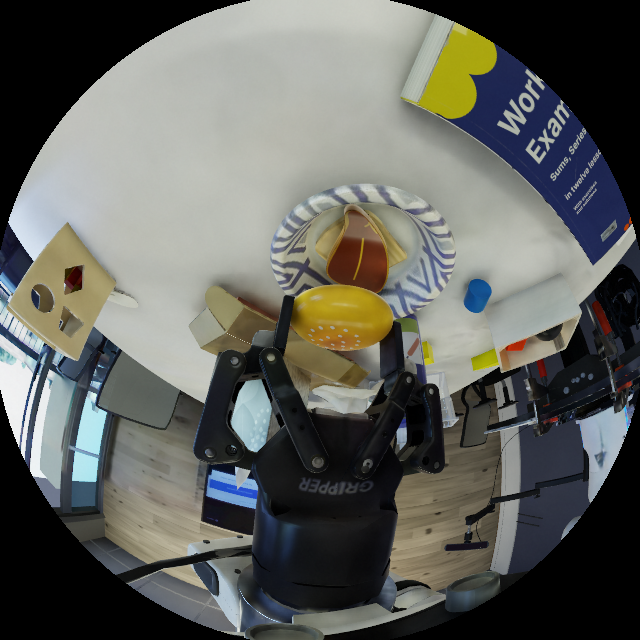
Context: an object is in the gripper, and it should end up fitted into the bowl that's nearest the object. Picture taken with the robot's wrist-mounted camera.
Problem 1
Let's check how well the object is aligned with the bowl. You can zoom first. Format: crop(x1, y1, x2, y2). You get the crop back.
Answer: crop(110, 100, 490, 480)
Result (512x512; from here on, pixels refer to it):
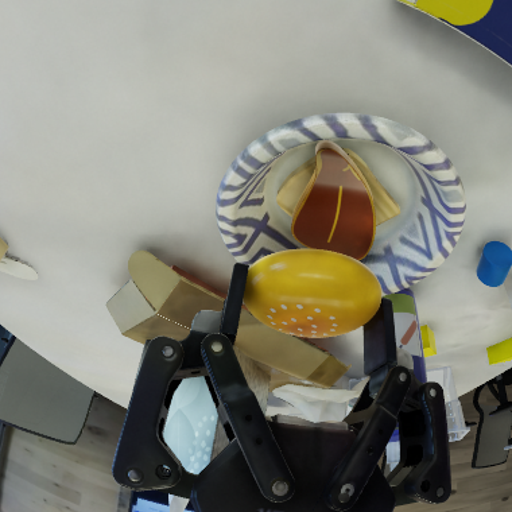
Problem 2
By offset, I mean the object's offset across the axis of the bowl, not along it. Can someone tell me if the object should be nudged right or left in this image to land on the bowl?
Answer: It should be nudged right.
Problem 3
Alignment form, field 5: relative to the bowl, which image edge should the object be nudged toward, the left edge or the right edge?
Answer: Right edge
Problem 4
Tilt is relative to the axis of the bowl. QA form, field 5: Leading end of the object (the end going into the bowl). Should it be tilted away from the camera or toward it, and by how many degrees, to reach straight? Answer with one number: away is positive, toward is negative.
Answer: 3.4°
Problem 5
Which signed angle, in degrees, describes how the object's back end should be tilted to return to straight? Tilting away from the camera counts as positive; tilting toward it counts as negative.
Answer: -3.4°
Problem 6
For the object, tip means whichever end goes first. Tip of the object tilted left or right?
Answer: Right
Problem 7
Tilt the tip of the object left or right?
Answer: Left
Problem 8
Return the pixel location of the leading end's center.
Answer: (311, 288)
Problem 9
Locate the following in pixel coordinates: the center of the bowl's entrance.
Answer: (342, 236)
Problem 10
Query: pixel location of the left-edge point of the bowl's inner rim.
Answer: (234, 239)
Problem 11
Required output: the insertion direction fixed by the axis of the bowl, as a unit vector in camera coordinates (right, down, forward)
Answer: [0.08, -0.84, 0.53]
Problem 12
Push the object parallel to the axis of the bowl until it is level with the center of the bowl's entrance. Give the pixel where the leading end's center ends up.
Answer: (313, 236)
